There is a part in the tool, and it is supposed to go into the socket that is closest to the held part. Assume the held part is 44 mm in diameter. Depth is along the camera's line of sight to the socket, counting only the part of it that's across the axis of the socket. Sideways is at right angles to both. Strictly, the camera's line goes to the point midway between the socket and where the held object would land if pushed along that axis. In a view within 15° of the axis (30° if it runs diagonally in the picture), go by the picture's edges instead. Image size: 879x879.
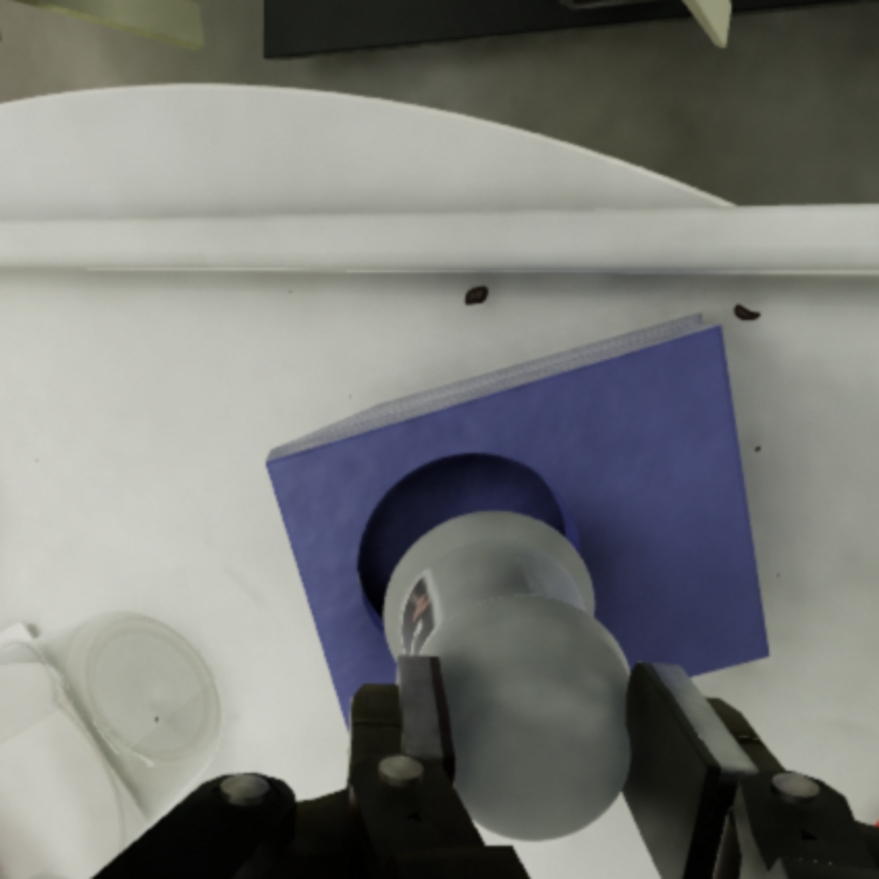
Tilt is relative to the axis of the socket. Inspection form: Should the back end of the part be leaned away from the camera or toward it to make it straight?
The back end should be leaned 3° toward the camera.

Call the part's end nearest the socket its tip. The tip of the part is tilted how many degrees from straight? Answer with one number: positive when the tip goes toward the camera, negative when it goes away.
+3°

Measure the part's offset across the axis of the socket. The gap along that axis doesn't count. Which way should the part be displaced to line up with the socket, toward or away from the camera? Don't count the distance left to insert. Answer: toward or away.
toward

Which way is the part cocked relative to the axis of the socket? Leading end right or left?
right

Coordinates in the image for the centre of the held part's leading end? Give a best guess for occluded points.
[487, 611]

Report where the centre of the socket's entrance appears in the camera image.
[468, 566]

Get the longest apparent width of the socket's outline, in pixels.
227 px

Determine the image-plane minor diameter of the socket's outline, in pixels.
214 px

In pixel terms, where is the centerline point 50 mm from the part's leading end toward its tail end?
[521, 713]

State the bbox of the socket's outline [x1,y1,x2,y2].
[357, 453, 580, 671]

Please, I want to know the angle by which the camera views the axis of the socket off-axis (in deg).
15 deg

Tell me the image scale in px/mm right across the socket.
4.6

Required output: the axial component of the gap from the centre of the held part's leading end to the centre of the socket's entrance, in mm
11.1 mm

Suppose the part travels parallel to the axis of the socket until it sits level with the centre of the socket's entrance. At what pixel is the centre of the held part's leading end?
[480, 597]

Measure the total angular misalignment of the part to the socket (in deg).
4 deg
